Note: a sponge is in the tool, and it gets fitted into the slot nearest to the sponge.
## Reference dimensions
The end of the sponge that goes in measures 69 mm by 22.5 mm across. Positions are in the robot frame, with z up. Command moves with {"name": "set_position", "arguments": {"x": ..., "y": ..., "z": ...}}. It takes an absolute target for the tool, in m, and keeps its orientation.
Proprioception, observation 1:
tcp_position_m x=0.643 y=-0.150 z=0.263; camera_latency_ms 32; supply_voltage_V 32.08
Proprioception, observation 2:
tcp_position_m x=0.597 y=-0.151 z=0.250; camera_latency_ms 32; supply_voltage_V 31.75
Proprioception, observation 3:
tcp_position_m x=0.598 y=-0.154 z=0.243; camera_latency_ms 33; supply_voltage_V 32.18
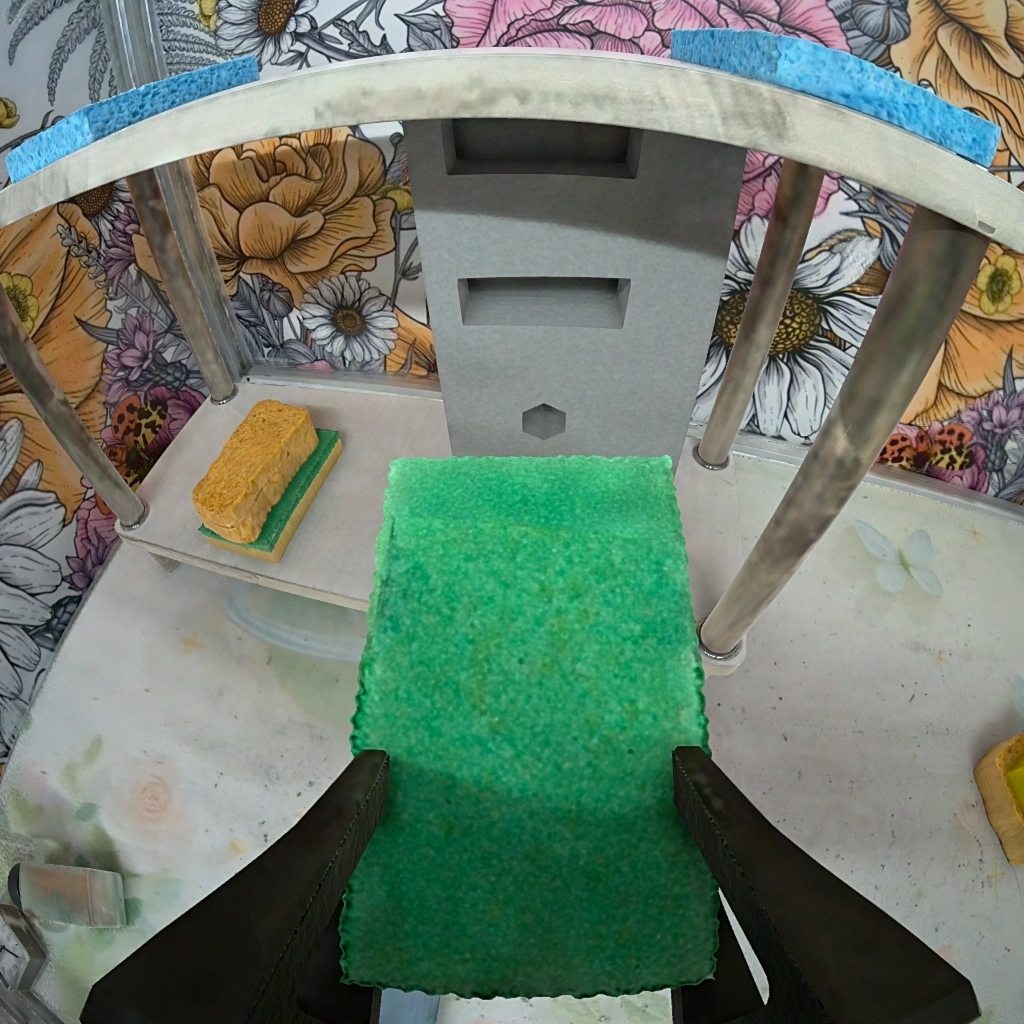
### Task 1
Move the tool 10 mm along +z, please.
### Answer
{"name": "set_position", "arguments": {"x": 0.598, "y": -0.154, "z": 0.253}}
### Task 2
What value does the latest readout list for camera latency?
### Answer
33 ms
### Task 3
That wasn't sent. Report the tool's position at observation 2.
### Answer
x=0.597 y=-0.151 z=0.250
